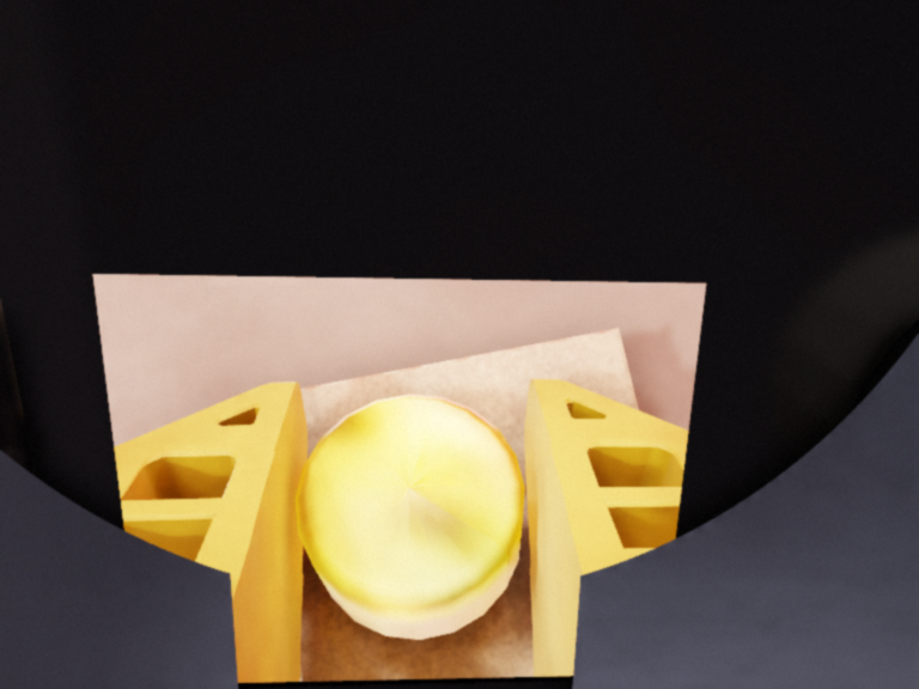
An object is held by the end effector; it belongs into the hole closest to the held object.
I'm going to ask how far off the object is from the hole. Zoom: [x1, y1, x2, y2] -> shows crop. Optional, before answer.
[250, 259, 680, 689]
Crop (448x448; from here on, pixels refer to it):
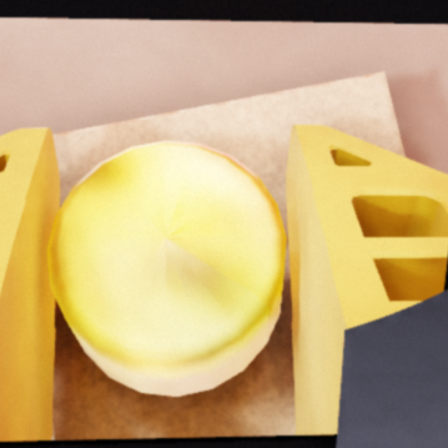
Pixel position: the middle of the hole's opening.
(179, 283)
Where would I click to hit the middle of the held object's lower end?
(175, 284)
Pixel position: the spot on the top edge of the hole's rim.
(180, 179)
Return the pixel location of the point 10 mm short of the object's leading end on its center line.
(169, 258)
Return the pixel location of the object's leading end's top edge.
(179, 188)
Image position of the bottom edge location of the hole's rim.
(178, 393)
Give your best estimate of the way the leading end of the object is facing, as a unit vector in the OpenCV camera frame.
[0.03, 0.56, 0.83]
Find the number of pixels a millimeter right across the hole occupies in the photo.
6.5
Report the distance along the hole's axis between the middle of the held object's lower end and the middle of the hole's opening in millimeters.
Hard to tell when looking along the axis: probably 0 to 13 mm. A side view would help.
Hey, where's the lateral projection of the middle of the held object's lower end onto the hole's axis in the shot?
(175, 283)
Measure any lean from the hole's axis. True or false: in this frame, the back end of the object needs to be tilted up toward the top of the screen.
False
